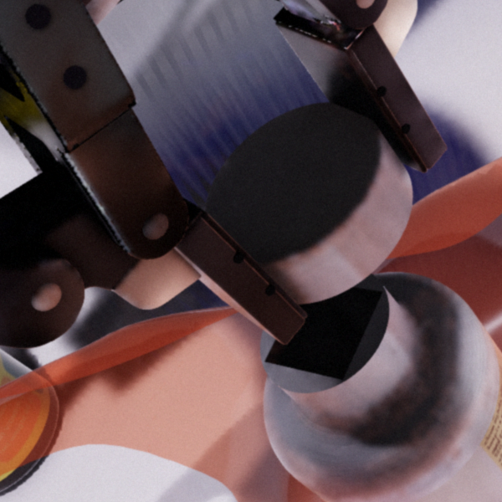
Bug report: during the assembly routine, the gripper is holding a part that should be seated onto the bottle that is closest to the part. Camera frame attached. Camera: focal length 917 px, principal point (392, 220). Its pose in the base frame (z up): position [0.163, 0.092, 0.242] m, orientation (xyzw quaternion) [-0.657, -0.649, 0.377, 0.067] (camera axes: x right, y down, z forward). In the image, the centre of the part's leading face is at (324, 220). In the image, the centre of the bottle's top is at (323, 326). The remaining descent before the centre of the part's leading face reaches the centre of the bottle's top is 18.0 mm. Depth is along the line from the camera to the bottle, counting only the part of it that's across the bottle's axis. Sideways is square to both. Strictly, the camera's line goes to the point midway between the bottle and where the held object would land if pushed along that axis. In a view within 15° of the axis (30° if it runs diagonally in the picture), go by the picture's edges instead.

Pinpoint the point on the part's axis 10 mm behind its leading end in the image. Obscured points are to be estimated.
(300, 191)
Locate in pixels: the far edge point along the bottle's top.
(291, 286)
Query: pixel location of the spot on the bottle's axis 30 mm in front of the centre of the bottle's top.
(249, 247)
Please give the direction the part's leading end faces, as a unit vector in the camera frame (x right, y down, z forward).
[0.42, 0.57, 0.71]
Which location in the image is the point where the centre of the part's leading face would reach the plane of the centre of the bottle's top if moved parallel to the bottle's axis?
(363, 268)
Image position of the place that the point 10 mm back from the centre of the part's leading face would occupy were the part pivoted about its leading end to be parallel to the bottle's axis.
(301, 191)
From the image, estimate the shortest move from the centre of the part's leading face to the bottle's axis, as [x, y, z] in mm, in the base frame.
[13.6, -7.2, 0.0]
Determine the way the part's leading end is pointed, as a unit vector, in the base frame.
[-0.01, 0.01, -1.00]
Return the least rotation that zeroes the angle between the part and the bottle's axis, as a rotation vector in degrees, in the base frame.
[-1, -1, 0]
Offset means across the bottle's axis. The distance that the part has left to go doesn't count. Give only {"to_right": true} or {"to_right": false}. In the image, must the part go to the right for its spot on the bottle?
{"to_right": false}
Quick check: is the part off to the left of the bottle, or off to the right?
It's off to the right.
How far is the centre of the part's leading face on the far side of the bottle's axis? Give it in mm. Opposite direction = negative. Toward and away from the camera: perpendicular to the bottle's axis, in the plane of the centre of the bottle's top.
5
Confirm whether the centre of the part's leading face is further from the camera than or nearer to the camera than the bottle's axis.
Further
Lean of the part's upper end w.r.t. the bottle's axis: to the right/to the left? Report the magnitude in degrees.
1 degree left
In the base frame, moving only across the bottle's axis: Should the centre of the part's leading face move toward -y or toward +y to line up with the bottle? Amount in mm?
7 mm -y
